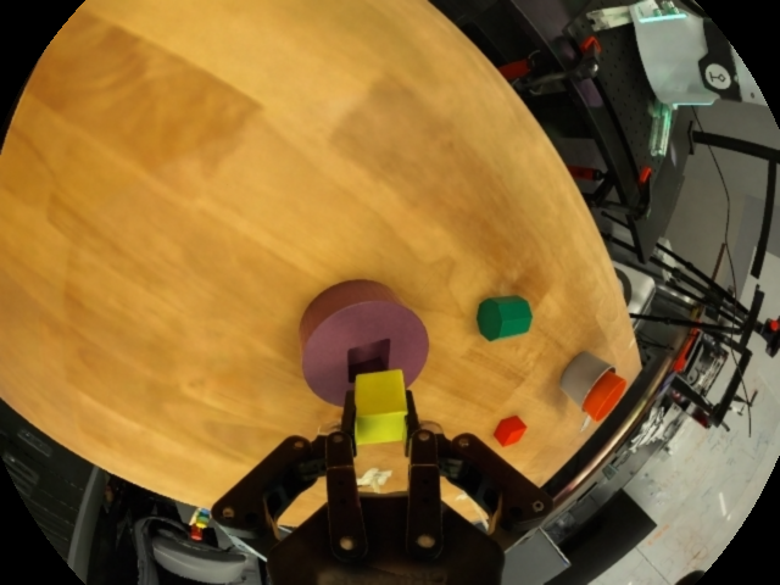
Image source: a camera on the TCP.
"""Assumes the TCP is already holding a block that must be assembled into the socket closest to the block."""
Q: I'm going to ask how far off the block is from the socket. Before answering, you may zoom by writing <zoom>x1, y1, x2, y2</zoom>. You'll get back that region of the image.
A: <zoom>310, 300, 460, 450</zoom>
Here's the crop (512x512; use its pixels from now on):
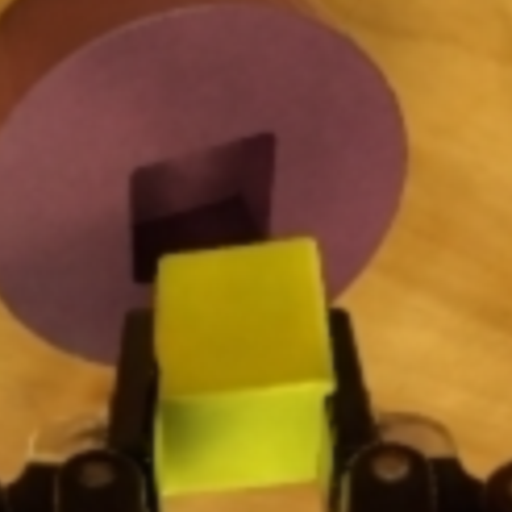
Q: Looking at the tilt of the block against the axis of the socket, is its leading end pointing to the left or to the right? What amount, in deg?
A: Right, 16 degrees
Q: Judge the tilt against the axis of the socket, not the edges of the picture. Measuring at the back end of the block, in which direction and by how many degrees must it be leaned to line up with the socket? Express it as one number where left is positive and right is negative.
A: -16°
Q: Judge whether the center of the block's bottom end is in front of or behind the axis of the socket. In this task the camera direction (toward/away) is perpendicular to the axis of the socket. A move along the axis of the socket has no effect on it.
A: Behind
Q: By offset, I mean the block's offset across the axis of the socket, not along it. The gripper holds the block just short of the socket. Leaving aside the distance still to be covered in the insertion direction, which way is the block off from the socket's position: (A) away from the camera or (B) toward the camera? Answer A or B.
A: A
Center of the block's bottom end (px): (235, 299)
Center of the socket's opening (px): (202, 211)
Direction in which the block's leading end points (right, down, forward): [-0.05, -0.44, 0.89]
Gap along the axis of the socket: 22.7 mm
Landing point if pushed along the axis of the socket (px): (203, 228)
